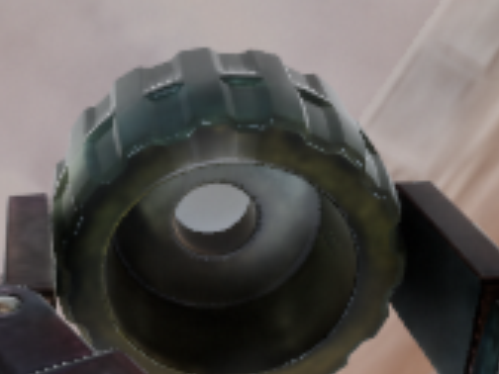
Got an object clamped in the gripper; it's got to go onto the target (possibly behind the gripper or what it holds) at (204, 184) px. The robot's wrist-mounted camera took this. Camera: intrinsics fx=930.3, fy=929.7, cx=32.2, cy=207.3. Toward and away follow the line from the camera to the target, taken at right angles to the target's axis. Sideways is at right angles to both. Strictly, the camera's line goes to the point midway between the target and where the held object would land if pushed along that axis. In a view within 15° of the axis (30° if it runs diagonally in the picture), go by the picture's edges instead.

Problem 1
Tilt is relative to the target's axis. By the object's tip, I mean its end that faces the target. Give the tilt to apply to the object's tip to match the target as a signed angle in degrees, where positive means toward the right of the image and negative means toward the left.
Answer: -2°
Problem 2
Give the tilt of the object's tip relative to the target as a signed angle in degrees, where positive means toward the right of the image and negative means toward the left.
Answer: +2°
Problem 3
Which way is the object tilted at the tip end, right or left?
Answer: Right
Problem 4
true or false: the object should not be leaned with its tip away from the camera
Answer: false
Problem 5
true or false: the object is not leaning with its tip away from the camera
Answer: true
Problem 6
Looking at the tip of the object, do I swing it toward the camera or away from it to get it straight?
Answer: Away
